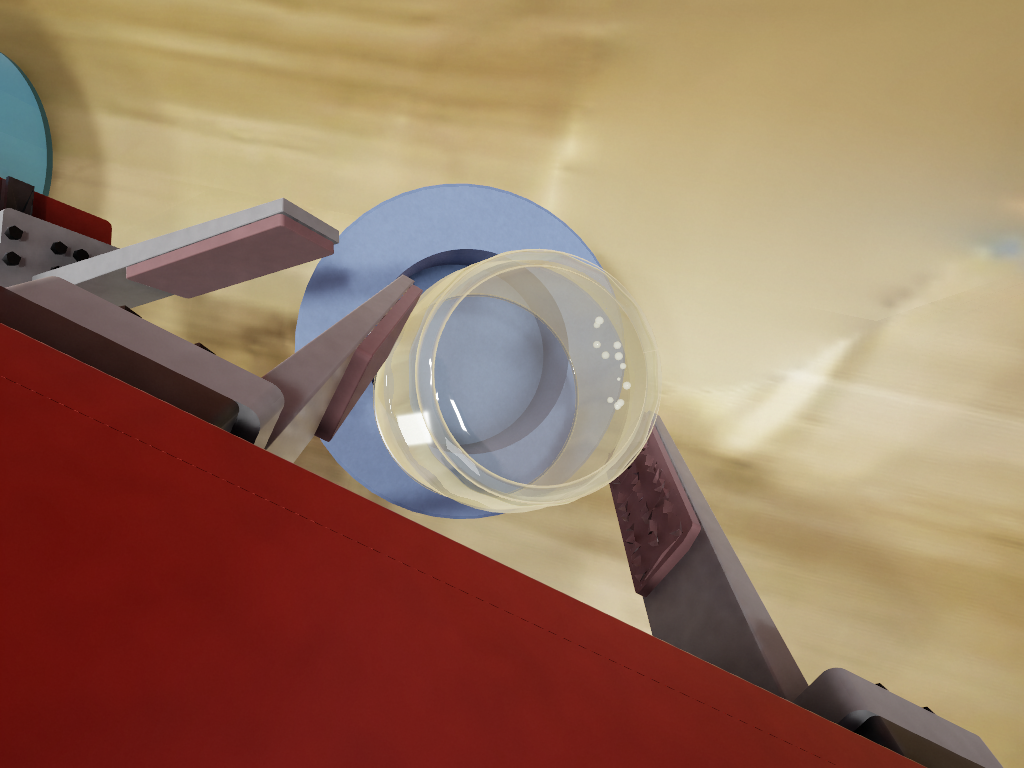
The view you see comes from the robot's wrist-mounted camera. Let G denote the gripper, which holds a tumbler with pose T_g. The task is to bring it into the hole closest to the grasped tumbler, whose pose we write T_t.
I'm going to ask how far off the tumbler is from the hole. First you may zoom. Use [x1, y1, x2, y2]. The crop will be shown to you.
[200, 140, 680, 620]
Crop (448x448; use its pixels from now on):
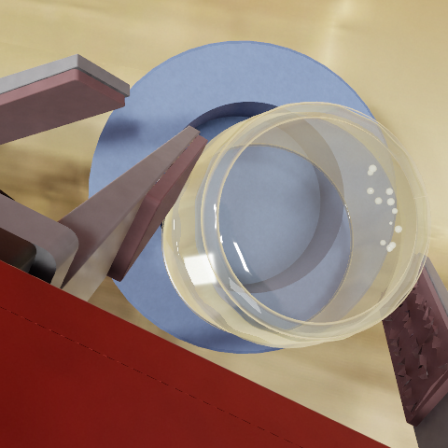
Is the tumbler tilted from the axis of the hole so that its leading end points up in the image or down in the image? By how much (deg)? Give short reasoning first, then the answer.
Leading end at (261, 238)
50 mm back along its center line: (290, 229)
If it were straight, that would be at (296, 243)
The difference has a component of 14.7 px up in the image
At about 3.4 px/mm, that's 14.7 / 3.4 = 4.3 mm
Its tail end leans asin(4.3 / 50) = 5° that way, so its leading end points down in the image
Answer: down, 5 degrees
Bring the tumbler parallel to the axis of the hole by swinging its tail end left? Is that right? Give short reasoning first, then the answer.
Leading end at (261, 238)
50 mm back along its center line: (290, 229)
If it were straight, that would be at (296, 243)
The difference has a component of 5.9 px left
At about 3.27 px/mm, that's 5.9 / 3.27 = 1.8 mm
Its tail end leans asin(1.8 / 50) = 2° that way, so its leading end points right
Answer: no
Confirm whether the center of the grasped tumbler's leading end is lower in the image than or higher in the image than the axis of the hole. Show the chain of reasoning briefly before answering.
Leading end at (261, 238), hole at (254, 197)
Gap along the axis ≈ 10.1 mm
Pushed straight in, it lands at (255, 238)
Its miss has a component of 40.4 px down in the image
Scale that way ≈ 2.51 px/mm
Offset = 40.4 / 2.51 = 16.1 mm
Answer: lower
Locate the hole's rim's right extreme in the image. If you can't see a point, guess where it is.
(344, 198)
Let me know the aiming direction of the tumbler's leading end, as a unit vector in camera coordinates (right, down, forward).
[-0.23, 0.08, 0.97]
